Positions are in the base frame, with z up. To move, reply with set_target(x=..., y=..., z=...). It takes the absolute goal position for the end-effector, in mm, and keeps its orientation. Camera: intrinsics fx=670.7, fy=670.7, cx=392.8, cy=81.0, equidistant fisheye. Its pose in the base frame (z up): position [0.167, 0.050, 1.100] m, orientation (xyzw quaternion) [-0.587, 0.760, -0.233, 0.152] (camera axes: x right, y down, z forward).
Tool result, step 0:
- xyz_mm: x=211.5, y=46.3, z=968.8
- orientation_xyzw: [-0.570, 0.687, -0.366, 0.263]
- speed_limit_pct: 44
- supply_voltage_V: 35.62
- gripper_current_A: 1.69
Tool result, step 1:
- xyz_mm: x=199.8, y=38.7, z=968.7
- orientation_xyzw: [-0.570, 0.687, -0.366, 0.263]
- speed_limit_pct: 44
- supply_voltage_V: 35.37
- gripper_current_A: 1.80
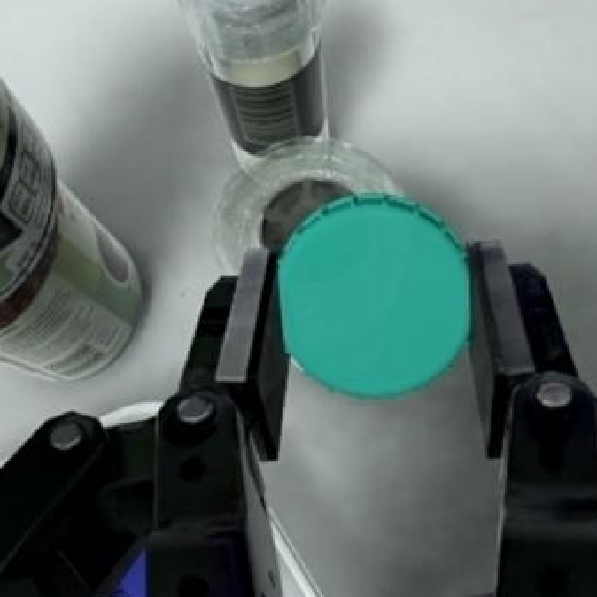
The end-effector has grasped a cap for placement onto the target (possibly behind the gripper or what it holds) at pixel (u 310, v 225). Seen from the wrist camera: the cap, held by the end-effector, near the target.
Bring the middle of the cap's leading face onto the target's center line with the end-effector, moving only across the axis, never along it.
set_target(x=221.7, y=48.1, z=968.7)
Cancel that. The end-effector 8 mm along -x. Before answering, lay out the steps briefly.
Now at x=199.8, y=38.7, z=968.7
Move by x=-8.0, y=0.0, z=0.0
x: 199.8 - 8.0 = 191.8
y: 38.7 + 0.0 = 38.7
z: 968.7 + 0.0 = 968.7
=> set_target(x=191.8, y=38.7, z=968.7)
